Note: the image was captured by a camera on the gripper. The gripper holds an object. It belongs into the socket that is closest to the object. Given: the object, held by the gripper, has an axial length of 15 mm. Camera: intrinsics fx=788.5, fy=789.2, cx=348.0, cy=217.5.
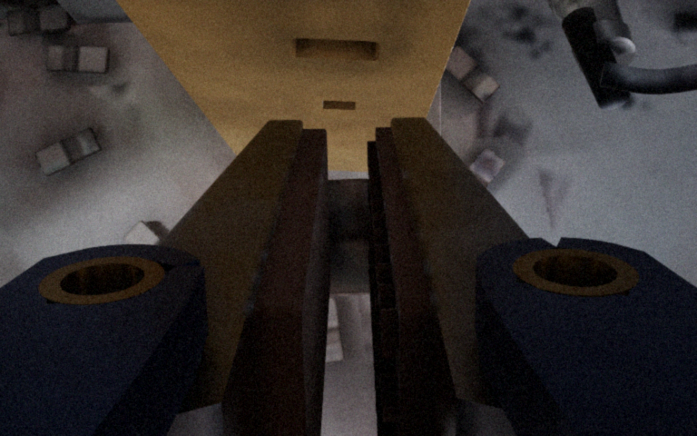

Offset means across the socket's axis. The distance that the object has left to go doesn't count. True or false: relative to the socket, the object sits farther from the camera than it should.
True
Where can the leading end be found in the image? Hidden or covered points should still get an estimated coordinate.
(345, 180)
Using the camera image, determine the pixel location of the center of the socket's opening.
(334, 49)
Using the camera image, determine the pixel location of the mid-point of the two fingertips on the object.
(348, 209)
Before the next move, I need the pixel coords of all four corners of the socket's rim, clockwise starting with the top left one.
(285, 37), (382, 41), (380, 60), (290, 57)
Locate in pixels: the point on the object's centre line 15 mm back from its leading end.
(350, 292)
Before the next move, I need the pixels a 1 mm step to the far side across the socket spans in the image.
2.4
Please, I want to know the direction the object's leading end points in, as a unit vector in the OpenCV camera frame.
[-0.04, -0.99, 0.13]
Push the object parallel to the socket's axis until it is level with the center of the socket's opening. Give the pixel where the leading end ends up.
(351, 57)
